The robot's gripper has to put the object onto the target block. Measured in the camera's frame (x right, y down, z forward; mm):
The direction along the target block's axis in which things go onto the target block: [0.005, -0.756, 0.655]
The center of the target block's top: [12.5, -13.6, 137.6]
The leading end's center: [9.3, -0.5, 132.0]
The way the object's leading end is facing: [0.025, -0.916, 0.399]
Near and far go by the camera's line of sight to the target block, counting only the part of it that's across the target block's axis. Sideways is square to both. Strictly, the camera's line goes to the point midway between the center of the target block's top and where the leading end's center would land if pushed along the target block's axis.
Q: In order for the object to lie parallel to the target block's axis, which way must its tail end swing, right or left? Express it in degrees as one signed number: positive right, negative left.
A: 3

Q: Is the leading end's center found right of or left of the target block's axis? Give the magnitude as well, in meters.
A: Left, 0.0036 m

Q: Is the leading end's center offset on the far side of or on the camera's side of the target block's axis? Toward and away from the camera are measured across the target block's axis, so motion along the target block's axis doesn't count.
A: Far side

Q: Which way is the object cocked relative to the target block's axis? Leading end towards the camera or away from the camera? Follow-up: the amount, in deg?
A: Towards, 17°
